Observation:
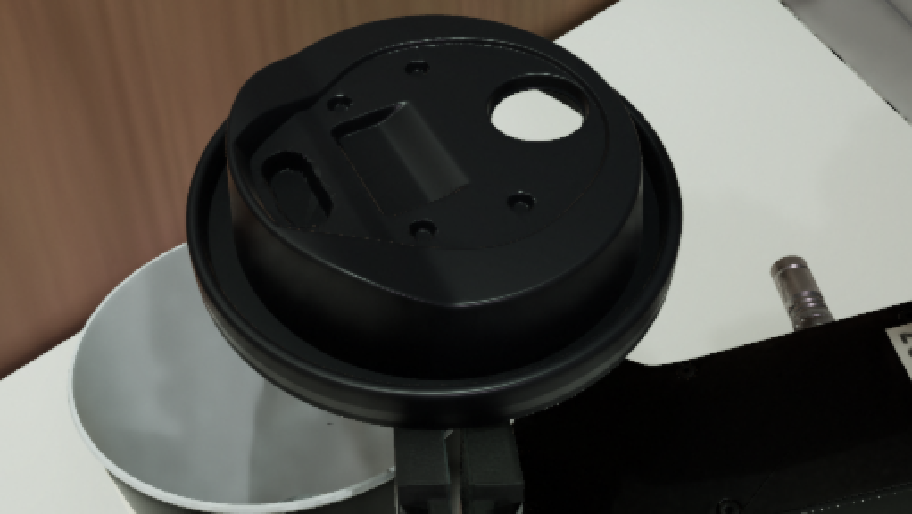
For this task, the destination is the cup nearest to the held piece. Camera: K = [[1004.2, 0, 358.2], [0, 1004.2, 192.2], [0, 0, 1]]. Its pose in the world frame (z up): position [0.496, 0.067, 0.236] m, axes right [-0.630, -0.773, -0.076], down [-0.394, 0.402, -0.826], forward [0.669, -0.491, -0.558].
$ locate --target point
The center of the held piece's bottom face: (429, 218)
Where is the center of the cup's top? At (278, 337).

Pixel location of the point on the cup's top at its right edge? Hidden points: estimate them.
(487, 315)

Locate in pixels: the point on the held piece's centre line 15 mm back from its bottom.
(428, 162)

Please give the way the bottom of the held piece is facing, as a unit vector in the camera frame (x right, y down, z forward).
[0.07, 0.68, 0.73]

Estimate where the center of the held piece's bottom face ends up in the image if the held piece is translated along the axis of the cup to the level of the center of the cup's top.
(435, 341)

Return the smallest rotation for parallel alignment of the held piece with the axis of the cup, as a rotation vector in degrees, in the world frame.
[8, 10, 0]

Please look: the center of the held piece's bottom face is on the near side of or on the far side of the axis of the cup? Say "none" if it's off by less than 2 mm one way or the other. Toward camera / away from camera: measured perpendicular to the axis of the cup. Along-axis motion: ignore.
near side

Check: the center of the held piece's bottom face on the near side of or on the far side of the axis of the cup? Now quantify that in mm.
6.1 mm to the near side

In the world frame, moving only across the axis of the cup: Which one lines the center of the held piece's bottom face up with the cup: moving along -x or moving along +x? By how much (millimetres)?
23.6 mm +x

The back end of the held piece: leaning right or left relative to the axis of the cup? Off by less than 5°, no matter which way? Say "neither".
neither

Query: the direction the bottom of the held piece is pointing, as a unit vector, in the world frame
[0.18, -0.14, -0.97]

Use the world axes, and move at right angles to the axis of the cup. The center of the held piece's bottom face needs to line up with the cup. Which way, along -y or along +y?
+y

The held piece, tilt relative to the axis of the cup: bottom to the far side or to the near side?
far side

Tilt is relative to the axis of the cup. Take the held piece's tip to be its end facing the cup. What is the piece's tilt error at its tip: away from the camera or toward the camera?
The tip is off by 13° away from the camera.

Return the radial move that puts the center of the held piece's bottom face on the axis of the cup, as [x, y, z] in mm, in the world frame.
[23.6, 23.0, 0.0]
